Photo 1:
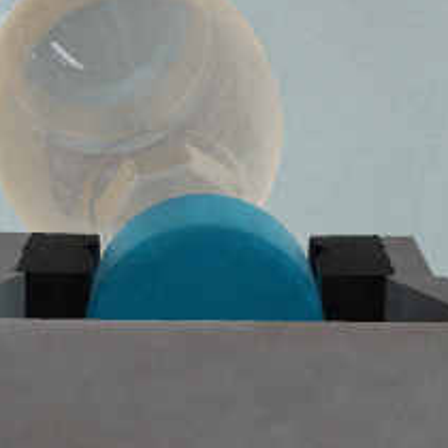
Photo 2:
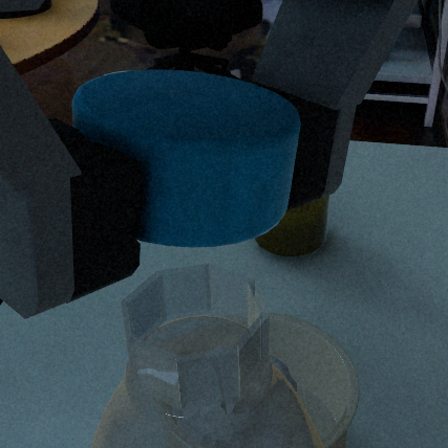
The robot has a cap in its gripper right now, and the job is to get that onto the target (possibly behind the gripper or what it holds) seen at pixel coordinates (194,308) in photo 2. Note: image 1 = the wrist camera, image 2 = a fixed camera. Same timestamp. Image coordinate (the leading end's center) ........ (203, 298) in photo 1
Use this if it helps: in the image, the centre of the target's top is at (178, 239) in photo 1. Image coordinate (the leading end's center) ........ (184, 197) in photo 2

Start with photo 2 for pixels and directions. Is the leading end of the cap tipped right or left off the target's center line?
left
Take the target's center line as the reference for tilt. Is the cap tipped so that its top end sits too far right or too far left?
right
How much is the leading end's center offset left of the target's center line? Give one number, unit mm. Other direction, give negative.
0.3
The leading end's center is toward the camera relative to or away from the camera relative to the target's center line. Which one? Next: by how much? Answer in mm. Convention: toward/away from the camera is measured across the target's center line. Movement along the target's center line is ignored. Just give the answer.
toward, 0.3 mm
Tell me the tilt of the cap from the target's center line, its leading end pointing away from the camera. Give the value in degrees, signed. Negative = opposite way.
-4
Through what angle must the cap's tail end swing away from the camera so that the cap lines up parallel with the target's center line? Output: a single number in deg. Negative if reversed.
-4
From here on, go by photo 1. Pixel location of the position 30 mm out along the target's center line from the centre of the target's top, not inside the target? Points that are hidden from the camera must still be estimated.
(209, 323)
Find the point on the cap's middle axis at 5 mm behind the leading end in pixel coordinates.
(204, 313)
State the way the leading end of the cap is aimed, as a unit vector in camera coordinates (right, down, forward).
[-0.01, -0.12, 0.99]
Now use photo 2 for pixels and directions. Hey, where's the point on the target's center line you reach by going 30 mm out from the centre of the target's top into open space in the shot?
(182, 149)
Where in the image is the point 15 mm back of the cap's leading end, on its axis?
(190, 99)
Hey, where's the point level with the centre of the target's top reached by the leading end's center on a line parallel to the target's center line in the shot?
(193, 309)
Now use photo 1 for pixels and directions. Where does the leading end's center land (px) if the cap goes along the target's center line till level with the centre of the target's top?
(181, 239)
